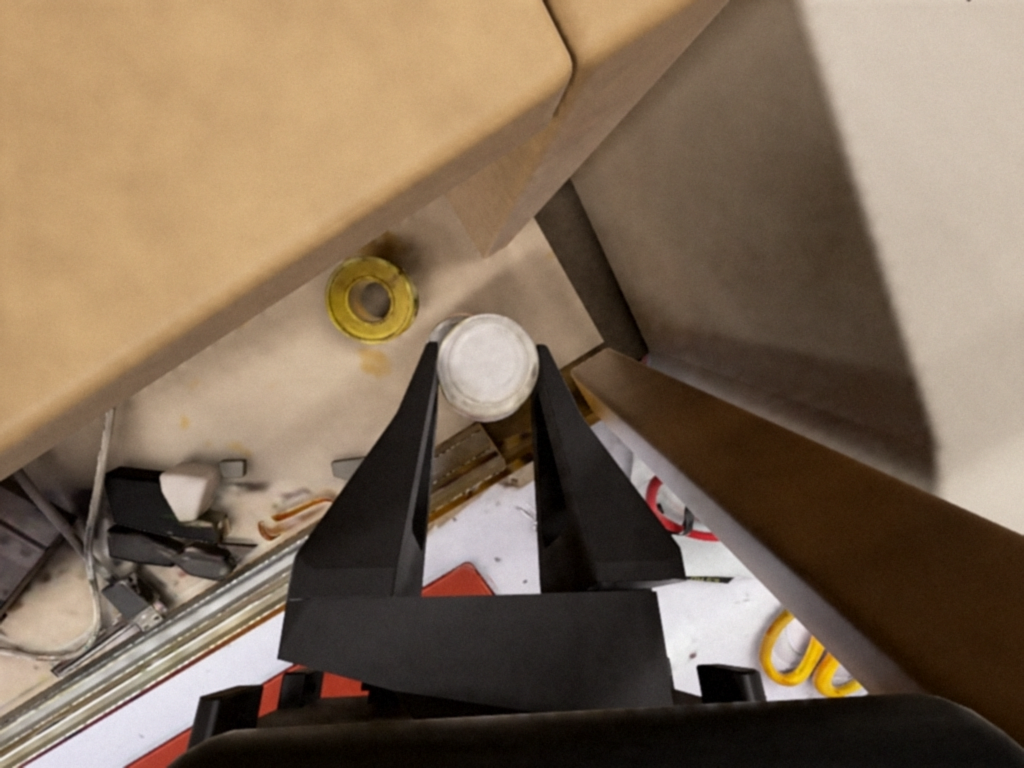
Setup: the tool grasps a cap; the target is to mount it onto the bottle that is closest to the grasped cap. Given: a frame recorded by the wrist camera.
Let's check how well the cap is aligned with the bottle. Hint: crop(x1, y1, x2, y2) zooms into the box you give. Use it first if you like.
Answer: crop(350, 230, 570, 450)
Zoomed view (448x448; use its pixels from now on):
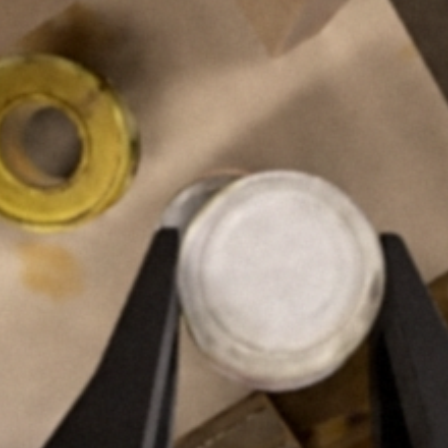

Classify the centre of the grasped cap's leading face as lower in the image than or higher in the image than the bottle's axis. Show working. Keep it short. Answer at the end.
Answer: Leading end at [277, 290], bottle at [227, 260]
Gap along the axis ≈ 8.2 mm
Pushed straight on, it lands at [276, 281]
Its miss has a component of 21.7 px down in the image
Scale that way ≈ 5.82 px/mm
Offset = 21.7 / 5.82 = 3.7 mm
=> lower

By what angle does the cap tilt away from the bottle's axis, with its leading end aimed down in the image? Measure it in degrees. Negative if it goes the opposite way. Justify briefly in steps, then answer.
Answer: Leading end at [277, 290]
10 mm back along its center line: [281, 276]
If it were straight, that would be at [279, 303]
The difference has a component of 25.2 px up in the image
At about 6.5 px/mm, that's 25.2 / 6.5 = 3.9 mm
Its tail end leans asin(3.9 / 10) = 23° that way, so its leading end points down in the image
=> 23
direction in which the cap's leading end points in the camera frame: [-0.11, 0.18, 0.98]
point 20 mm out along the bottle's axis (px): [224, 281]
